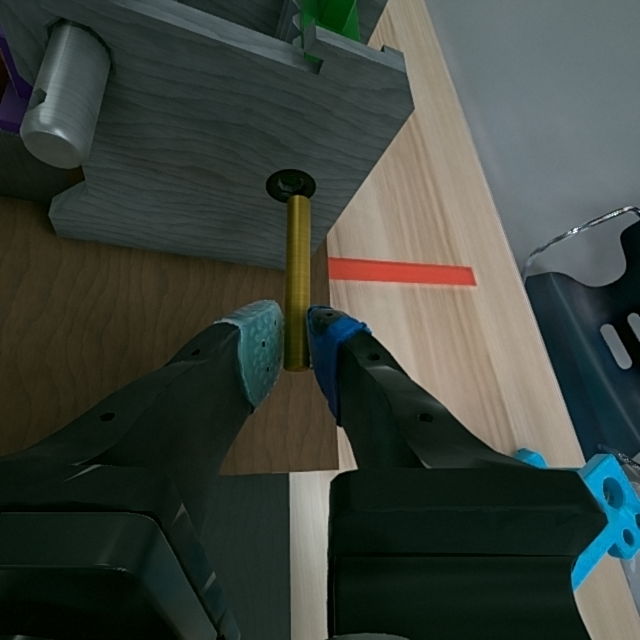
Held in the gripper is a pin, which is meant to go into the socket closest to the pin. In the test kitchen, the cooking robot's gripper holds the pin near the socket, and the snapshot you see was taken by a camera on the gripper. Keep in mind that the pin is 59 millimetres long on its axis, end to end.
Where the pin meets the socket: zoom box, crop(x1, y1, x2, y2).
crop(230, 140, 360, 270)
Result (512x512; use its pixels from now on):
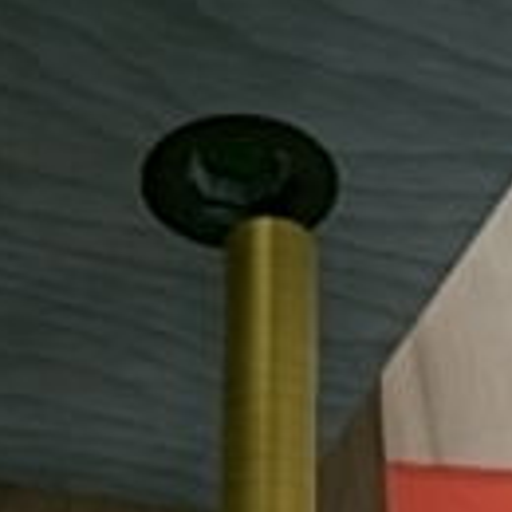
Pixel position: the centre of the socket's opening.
(240, 185)
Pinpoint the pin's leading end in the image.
(270, 240)
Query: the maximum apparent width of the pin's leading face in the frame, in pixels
90 px
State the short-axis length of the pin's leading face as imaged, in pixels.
55 px
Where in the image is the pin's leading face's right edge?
(315, 242)
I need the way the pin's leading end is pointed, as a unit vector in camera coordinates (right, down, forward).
[-0.01, -0.95, 0.31]
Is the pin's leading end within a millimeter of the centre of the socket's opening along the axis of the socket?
no
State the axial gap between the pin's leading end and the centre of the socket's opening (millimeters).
6.7 mm
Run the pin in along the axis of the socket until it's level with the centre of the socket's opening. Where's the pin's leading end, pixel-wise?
(270, 180)
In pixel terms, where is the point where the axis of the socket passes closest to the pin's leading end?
(240, 245)
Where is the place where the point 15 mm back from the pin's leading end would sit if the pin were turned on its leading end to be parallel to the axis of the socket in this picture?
(270, 385)
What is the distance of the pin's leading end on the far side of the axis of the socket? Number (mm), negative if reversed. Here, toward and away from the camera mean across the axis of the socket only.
-0.8
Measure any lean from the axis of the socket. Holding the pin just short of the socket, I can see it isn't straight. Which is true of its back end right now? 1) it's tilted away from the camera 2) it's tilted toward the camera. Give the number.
1
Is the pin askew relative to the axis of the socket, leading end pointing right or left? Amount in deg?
right, 0.4 deg
